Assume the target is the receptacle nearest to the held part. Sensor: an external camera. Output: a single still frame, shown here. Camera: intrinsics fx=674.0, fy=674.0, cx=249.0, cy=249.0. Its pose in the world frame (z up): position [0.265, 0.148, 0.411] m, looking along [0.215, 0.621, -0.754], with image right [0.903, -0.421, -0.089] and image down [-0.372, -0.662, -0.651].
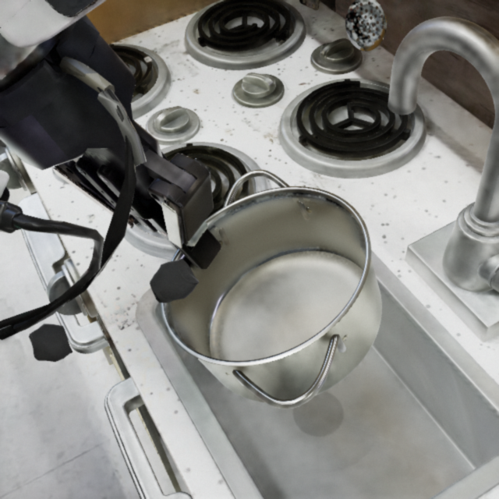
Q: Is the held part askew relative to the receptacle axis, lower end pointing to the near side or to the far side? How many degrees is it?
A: near side, 1°

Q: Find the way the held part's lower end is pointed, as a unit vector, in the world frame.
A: [0.24, -0.14, -0.96]

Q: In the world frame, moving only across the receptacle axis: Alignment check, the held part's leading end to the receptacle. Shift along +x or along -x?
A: +x

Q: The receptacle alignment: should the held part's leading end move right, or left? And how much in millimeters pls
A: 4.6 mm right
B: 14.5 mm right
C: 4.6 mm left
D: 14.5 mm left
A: B

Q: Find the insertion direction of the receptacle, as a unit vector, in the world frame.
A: [0.00, 0.00, -1.00]

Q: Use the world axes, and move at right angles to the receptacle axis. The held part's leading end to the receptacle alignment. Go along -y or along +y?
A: -y

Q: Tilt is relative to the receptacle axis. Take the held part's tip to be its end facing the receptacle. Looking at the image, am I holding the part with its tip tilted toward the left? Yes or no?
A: No

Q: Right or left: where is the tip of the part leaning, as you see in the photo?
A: right

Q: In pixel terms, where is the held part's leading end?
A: (293, 325)

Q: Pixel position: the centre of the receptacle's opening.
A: (317, 365)

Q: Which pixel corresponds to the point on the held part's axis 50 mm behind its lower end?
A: (266, 279)

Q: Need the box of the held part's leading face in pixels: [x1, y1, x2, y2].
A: [219, 261, 373, 399]

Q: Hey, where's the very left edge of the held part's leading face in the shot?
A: (218, 341)

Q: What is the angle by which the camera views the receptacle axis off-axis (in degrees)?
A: 31°

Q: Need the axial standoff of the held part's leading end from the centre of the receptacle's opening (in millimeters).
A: 48.5 mm

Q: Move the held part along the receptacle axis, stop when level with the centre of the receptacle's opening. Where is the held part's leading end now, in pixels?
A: (296, 364)

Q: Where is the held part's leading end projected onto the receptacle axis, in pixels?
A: (316, 325)
